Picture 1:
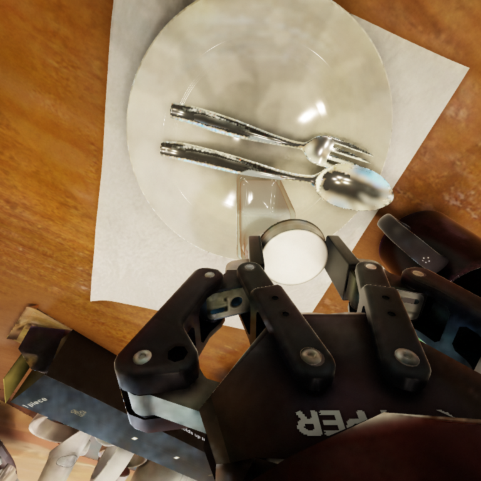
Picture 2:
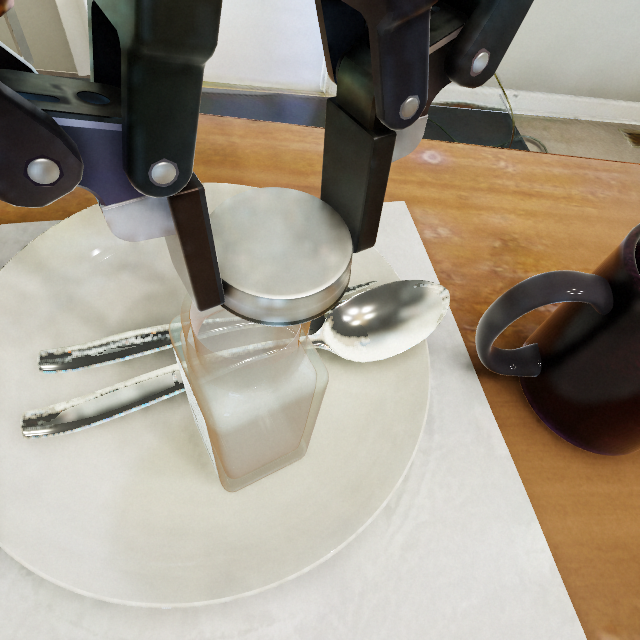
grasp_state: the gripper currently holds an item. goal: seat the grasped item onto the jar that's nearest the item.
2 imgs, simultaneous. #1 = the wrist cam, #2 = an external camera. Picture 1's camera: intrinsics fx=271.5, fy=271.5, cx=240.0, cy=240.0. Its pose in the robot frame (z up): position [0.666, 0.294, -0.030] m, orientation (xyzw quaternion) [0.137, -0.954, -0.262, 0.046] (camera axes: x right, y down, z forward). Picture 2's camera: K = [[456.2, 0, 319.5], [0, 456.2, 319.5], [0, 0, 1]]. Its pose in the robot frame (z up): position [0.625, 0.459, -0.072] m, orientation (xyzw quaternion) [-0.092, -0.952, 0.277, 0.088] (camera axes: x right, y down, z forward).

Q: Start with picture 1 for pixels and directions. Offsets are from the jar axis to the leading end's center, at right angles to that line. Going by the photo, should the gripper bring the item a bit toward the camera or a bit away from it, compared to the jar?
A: A bit away from the camera, 3.4 mm.
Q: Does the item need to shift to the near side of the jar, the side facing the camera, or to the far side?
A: far
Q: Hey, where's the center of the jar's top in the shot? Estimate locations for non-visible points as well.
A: (268, 253)
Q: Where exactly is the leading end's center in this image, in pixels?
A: (290, 249)
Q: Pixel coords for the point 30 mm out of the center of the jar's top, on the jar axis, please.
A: (274, 282)
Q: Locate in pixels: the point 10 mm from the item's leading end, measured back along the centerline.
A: (293, 258)
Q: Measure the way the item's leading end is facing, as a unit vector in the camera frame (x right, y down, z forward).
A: [-0.01, -0.51, 0.86]
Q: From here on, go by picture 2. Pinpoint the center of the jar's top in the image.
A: (247, 310)
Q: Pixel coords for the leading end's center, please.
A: (277, 264)
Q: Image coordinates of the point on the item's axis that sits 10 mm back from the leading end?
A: (278, 241)
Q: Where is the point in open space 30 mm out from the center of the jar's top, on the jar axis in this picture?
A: (245, 239)
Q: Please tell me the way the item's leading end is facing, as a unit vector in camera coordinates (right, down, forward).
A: [-0.12, 0.54, 0.83]
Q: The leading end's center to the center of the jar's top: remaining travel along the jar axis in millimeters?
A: 6.3 mm
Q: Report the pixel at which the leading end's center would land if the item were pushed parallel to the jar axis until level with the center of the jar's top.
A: (276, 277)
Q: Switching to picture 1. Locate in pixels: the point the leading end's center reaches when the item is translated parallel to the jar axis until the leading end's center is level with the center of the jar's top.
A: (289, 243)
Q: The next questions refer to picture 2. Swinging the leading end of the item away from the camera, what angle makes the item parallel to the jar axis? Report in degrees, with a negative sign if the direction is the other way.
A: -0.1
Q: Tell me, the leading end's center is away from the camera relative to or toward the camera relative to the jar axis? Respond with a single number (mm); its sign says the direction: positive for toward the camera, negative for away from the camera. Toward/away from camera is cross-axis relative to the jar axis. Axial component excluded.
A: -12.4
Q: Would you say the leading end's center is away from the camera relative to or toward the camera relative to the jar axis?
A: away
